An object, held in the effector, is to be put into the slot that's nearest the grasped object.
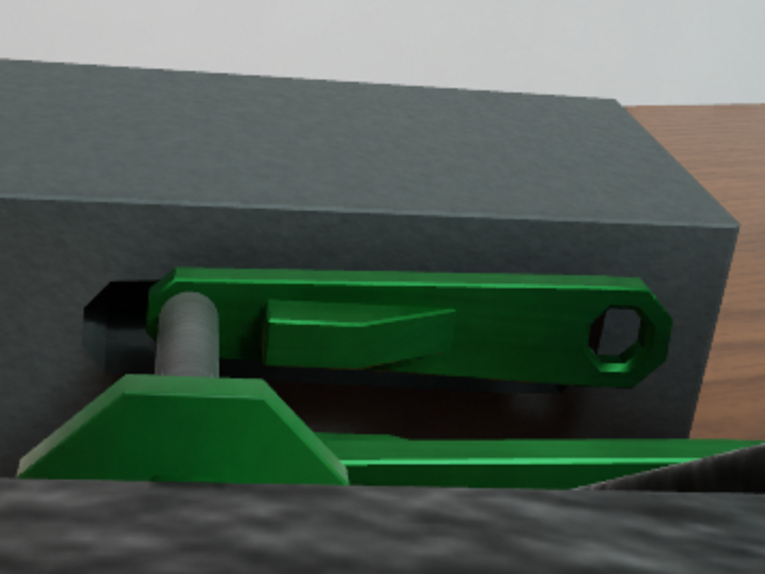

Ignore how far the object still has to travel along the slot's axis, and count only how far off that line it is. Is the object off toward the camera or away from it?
toward

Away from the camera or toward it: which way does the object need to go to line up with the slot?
away

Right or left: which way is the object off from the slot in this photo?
It's off to the right.

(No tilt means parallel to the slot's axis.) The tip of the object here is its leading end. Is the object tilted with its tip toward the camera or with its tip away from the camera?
It's tilted 7° with its tip away from the camera.

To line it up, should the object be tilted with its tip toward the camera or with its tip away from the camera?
Tilt it 7° with its tip toward the camera.

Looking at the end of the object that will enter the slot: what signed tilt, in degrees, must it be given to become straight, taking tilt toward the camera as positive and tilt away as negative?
7°
